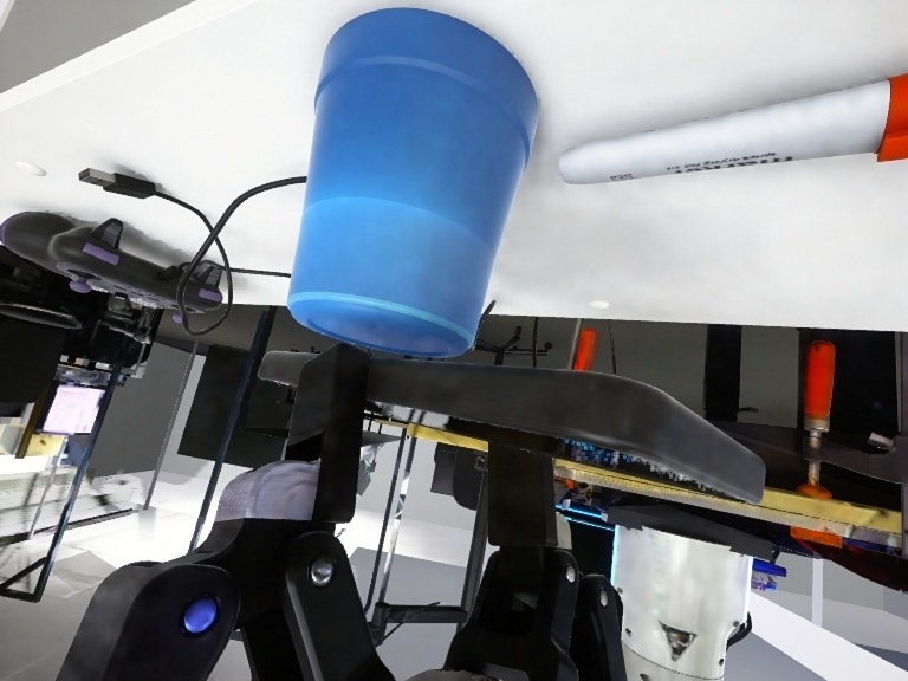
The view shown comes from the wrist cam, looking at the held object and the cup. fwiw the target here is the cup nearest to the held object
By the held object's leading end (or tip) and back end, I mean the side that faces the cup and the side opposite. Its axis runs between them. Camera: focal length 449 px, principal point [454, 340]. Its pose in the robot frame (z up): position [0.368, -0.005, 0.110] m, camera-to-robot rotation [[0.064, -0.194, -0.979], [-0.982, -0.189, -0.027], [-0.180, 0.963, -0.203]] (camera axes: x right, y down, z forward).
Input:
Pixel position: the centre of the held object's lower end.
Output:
[458, 392]

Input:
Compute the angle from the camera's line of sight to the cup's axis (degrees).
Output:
80°

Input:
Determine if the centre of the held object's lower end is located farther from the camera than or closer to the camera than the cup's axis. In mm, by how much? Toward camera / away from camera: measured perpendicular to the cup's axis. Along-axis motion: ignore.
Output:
Closer, 13.5 mm

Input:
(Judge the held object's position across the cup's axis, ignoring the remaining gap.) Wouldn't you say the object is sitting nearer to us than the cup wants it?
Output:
Yes

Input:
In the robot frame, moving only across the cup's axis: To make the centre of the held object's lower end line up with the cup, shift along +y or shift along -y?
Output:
+y

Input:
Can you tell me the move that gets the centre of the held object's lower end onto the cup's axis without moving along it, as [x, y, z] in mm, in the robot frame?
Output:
[-12.3, 26.5, 0.0]

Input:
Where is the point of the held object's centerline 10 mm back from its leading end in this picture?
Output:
[449, 427]

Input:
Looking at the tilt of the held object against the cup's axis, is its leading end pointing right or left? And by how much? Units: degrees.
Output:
Right, 5°

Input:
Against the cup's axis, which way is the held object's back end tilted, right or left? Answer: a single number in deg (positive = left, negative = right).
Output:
5

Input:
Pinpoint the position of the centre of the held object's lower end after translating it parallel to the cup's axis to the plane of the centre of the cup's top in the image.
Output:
[466, 346]

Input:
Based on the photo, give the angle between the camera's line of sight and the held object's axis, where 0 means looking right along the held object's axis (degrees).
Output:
83°

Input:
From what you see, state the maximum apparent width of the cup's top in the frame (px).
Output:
179 px

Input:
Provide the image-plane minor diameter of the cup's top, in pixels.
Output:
32 px

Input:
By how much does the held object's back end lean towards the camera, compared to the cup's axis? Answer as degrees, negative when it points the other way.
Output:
1

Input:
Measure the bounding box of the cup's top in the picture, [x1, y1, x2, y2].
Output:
[290, 310, 465, 359]

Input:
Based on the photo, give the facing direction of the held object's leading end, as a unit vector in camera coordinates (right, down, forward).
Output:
[0.26, -0.94, 0.23]

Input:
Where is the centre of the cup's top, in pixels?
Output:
[379, 338]

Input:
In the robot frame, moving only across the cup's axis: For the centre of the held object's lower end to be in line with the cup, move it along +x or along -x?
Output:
-x
